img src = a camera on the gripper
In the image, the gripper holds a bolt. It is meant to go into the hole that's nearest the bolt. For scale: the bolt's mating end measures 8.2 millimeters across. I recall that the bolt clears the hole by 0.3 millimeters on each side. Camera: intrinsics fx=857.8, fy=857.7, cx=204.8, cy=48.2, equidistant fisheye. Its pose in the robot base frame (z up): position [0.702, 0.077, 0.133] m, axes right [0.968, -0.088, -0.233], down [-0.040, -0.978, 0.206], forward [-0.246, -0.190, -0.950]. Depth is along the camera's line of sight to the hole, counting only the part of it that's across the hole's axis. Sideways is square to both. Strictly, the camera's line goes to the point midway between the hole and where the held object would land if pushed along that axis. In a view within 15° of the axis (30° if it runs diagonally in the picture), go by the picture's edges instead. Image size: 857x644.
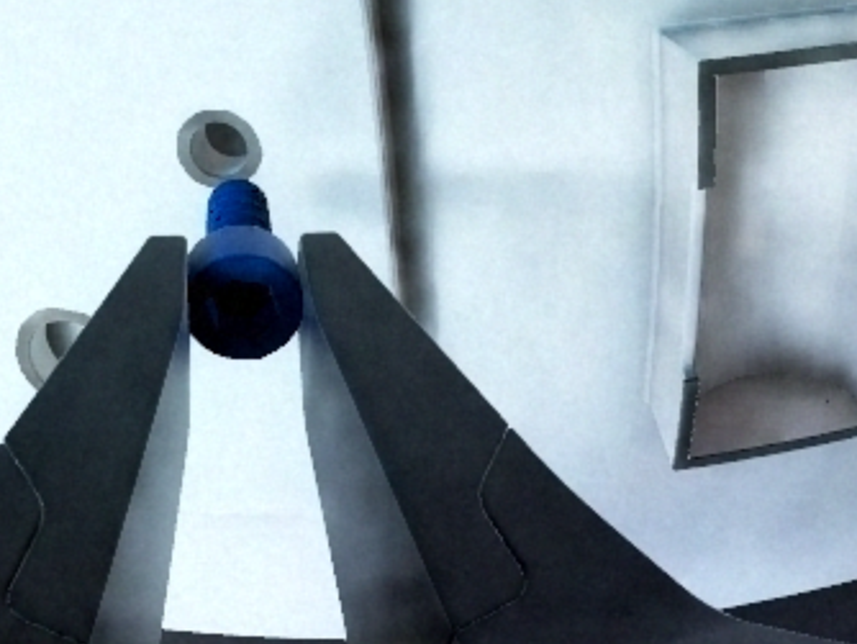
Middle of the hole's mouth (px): (218, 150)
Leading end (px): (237, 206)
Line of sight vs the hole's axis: 23°
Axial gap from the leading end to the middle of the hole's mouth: 13.7 mm
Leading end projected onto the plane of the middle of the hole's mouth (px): (255, 171)
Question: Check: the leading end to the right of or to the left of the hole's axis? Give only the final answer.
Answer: Right
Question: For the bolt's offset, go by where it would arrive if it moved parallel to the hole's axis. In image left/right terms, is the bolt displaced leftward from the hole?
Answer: No
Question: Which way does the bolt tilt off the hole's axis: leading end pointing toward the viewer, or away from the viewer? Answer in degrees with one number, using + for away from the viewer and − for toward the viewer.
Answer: 7
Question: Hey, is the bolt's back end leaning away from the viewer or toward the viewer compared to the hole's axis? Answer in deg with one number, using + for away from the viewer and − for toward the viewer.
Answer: -7
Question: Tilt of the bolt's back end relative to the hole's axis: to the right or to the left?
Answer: Right
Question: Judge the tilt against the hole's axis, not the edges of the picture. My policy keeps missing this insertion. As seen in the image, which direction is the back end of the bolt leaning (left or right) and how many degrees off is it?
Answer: Right, 11 degrees
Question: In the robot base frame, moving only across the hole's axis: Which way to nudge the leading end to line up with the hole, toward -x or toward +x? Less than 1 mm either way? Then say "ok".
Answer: -x
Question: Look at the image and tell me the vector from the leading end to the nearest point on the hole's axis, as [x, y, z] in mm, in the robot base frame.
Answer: [-5.4, 3.4, 0.0]
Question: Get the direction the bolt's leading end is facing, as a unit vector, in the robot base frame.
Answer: [-0.22, 0.01, -0.98]
